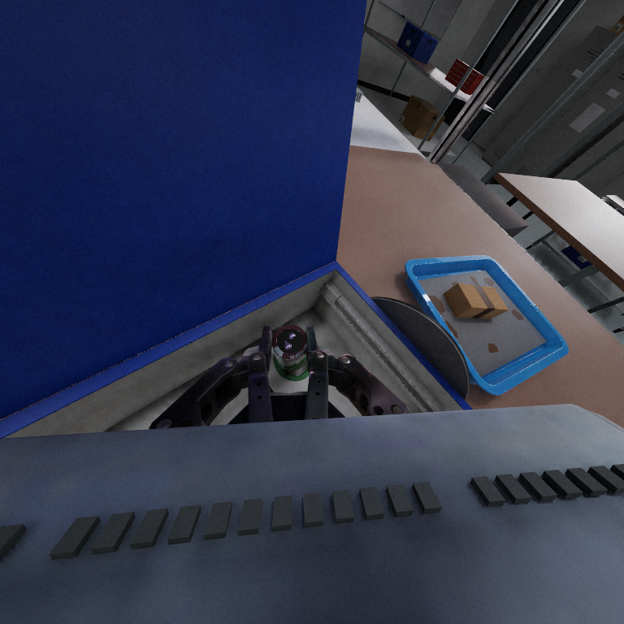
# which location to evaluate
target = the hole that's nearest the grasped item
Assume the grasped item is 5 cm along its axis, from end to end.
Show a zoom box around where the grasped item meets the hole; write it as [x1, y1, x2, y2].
[260, 300, 360, 400]
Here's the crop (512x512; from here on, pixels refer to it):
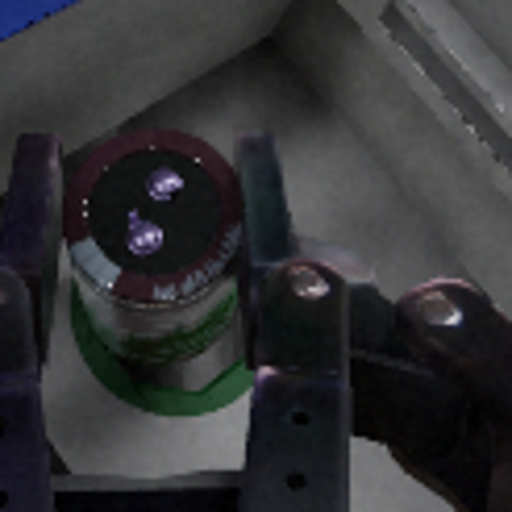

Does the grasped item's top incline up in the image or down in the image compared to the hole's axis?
down

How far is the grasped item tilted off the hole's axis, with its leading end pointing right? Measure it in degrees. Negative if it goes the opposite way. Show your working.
Leading end at (161, 291)
50 mm back along its center line: (153, 201)
If it were straight, that would be at (235, 192)
The difference has a component of 79.1 px left
At about 6.0 px/mm, that's 79.1 / 6.0 = 13.2 mm
Its top leans asin(13.2 / 50) = 15° that way, so its leading end points right
Final answer: 15

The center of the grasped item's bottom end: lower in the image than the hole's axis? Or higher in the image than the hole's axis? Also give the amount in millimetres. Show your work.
Leading end at (161, 291), hole at (175, 307)
Gap along the axis ≈ 6.2 mm
Pushed straight in, it lands at (154, 301)
Its miss has a component of 4.3 px up in the image
Scale that way ≈ 4.72 px/mm
Offset = 4.3 / 4.72 = 0.9 mm
Final answer: higher, 0.9 mm
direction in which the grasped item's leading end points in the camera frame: [-0.06, 0.47, 0.88]
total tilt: 16°
